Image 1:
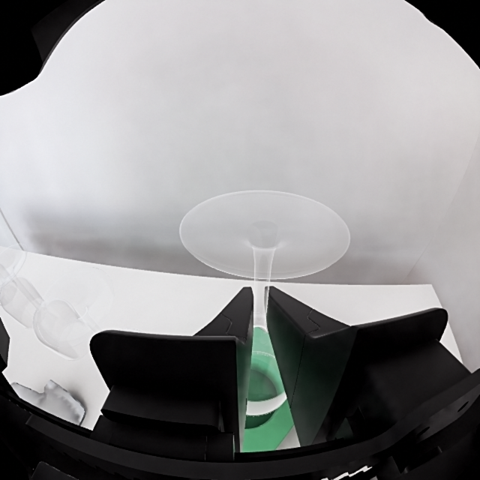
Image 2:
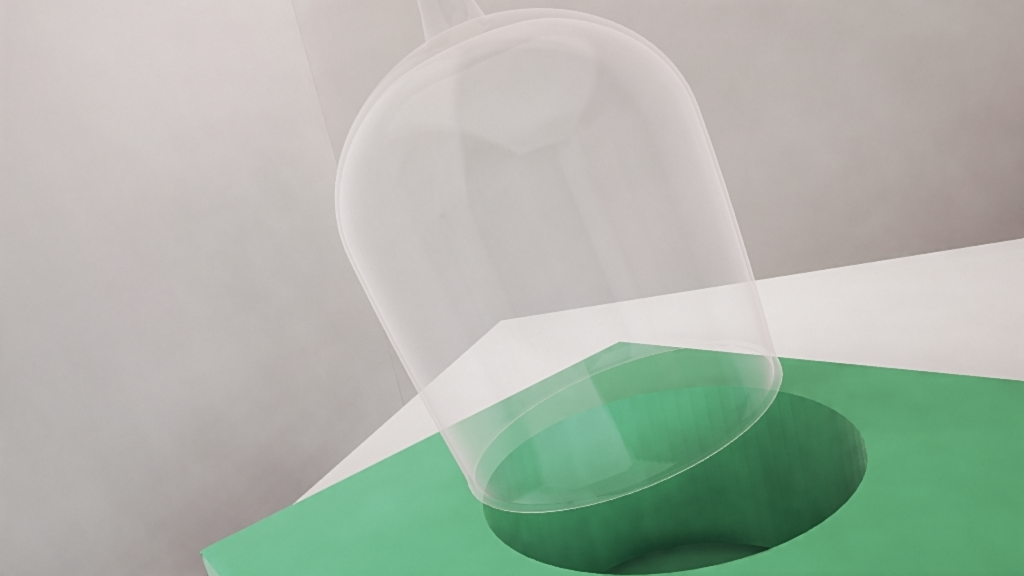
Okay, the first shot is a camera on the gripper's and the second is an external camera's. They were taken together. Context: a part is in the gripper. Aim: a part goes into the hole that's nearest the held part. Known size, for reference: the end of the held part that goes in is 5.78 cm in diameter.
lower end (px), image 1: (253, 382)
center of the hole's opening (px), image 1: (245, 392)
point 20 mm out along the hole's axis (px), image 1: (246, 387)
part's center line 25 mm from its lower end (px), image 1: (255, 369)
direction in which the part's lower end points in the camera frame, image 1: [0.00, 0.84, 0.54]
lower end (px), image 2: (618, 418)
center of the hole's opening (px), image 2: (662, 459)
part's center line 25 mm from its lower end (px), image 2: (562, 281)
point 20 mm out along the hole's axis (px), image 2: (636, 340)
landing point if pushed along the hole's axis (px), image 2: (625, 447)
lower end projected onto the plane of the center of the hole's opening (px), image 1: (253, 384)
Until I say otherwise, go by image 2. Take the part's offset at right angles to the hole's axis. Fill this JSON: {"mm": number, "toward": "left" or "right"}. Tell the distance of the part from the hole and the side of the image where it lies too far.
{"mm": 5, "toward": "left"}
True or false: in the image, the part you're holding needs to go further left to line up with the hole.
False
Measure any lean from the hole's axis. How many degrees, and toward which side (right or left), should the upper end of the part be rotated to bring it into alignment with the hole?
9.4° to the right
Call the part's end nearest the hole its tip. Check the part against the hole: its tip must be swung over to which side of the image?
Left
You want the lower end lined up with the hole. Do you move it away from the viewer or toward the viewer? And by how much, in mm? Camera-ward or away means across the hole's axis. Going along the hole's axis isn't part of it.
7 mm toward
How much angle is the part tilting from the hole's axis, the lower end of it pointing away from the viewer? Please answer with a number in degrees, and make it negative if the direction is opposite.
-1.0
